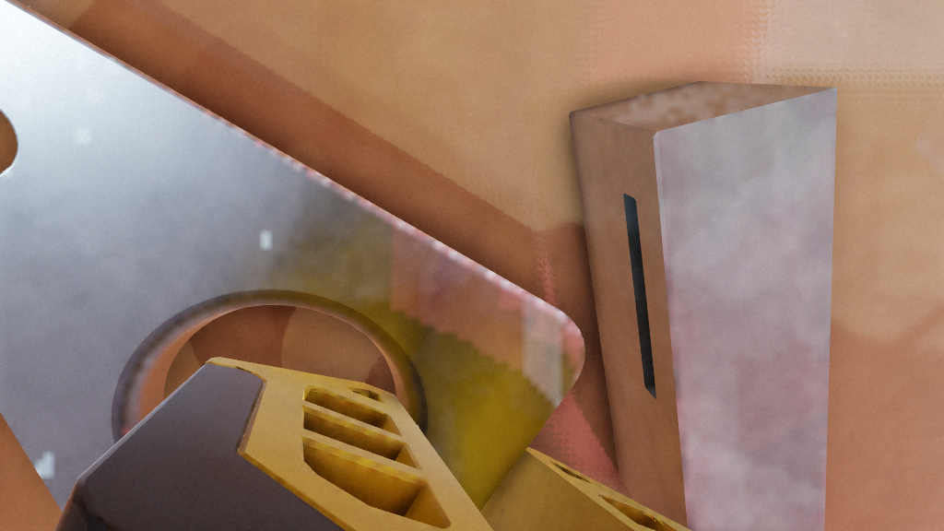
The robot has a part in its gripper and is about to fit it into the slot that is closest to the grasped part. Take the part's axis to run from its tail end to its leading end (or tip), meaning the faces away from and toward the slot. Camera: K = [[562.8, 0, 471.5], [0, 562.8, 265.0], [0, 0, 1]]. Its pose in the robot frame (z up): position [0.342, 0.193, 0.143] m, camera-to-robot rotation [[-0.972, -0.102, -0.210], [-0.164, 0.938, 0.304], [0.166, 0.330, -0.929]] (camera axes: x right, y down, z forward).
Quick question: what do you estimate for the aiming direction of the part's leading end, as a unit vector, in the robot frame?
[-0.93, -0.37, 0.00]
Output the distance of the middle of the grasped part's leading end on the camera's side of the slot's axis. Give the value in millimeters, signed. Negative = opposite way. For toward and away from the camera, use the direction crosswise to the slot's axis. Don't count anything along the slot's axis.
1.6
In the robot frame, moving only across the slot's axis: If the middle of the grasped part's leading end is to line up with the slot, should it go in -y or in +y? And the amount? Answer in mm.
2.3 mm -y
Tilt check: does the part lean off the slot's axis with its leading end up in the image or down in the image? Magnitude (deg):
0°
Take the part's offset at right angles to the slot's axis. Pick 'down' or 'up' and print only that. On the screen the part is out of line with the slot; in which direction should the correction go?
up
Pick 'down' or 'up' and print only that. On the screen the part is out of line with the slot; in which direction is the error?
down
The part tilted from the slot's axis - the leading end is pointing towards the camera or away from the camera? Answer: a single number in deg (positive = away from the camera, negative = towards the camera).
0
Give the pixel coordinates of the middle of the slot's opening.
(640, 301)
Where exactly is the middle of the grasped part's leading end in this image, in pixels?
(583, 343)
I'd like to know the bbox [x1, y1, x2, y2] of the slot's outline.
[623, 192, 657, 401]
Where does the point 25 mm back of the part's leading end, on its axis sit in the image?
(426, 386)
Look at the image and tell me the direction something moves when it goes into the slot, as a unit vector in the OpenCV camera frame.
[0.96, -0.25, 0.08]
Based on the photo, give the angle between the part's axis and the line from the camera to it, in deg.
77
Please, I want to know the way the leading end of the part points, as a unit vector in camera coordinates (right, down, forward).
[0.97, -0.25, 0.08]
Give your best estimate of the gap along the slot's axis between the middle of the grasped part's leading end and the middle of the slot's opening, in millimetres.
11.3
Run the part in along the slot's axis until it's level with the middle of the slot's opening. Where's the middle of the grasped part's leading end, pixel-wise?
(651, 324)
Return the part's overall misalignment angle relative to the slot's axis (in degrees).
0
